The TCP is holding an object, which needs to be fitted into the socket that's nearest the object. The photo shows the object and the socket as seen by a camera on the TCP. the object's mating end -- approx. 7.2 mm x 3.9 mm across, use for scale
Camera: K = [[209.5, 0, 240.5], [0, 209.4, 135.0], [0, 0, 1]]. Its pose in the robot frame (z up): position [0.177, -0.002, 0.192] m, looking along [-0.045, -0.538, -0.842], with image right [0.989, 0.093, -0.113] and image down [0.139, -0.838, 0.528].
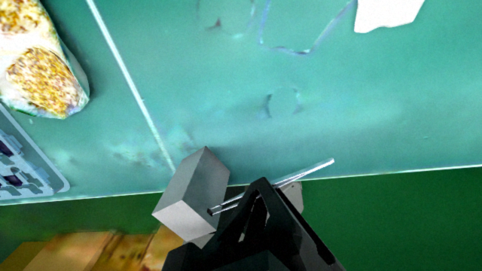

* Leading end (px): (211, 211)
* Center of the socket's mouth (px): (209, 212)
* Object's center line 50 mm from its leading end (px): (256, 192)
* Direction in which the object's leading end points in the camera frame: [-0.81, 0.46, 0.37]
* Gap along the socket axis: 3 mm
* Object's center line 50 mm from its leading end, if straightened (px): (256, 193)
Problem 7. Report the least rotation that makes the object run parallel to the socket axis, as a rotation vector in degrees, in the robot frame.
[1, -1, 0]
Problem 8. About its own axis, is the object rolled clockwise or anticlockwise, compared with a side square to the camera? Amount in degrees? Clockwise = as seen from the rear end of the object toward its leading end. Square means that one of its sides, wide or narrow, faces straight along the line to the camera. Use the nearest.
Unclear from this view: somewhere between 16° clockwise and 31° anticlockwise. A closer look or another angle would help.
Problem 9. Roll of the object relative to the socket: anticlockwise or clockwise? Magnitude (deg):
Unclear from this view: somewhere between 43° clockwise and 3° anticlockwise. I'd look again from closer, or from another side.
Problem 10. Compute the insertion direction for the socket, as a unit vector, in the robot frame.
[-0.75, -0.66, 0.00]
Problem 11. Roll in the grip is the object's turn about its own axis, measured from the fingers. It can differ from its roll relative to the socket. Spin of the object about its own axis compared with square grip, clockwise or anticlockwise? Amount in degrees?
Unclear from this view: somewhere between 46° clockwise and 1° anticlockwise. A closer look or another angle would help.
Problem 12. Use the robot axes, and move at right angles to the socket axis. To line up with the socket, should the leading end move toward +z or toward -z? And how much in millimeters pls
-z, 1 mm
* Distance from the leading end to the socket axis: 2 mm
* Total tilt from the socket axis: 1°
